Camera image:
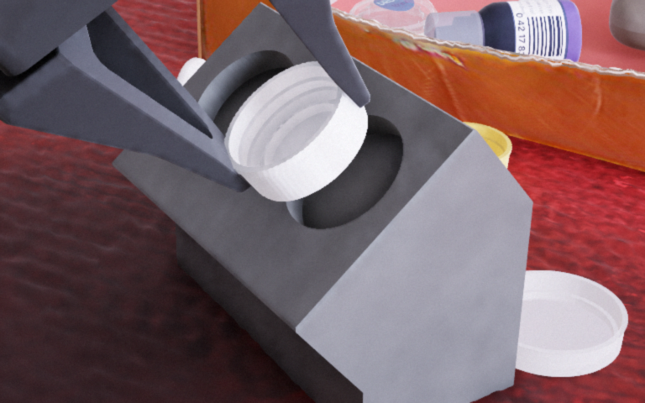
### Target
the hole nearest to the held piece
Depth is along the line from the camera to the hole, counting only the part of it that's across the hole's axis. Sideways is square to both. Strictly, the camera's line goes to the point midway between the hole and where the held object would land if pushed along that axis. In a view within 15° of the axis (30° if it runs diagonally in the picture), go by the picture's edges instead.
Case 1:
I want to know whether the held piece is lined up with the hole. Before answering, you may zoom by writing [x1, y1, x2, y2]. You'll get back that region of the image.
[160, 50, 450, 340]
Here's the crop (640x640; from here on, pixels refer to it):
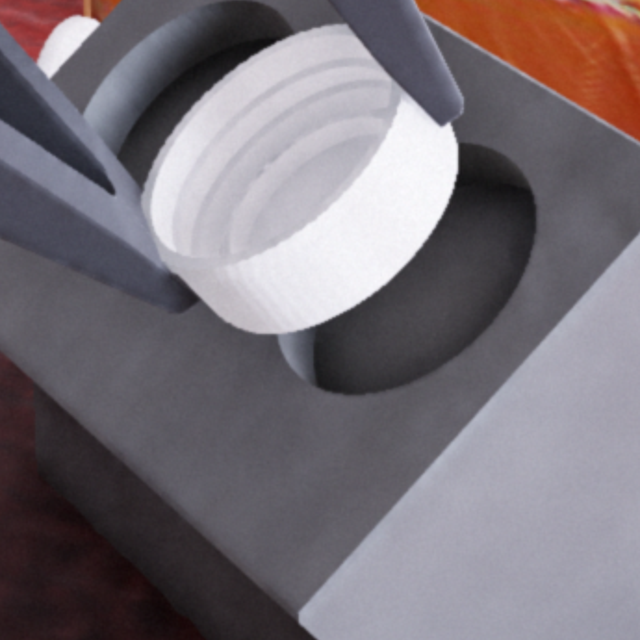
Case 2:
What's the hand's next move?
Tilt the held piece's back end 6 deg toward the camera, pivoting on its leading end. Shift the held piece 2.1 mm right and 1.7 mm away from the camera. Then guide it straight in.
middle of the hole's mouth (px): (403, 266)
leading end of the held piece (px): (337, 222)
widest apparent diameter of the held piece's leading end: 297 px
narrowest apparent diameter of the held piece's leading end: 164 px
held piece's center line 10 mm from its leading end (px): (287, 165)
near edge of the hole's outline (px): (473, 341)
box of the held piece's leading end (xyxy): [216, 108, 464, 340]
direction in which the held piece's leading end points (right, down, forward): [0.55, 0.61, 0.58]
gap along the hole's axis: 12.8 mm
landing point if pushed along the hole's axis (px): (396, 285)
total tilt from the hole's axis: 6 deg
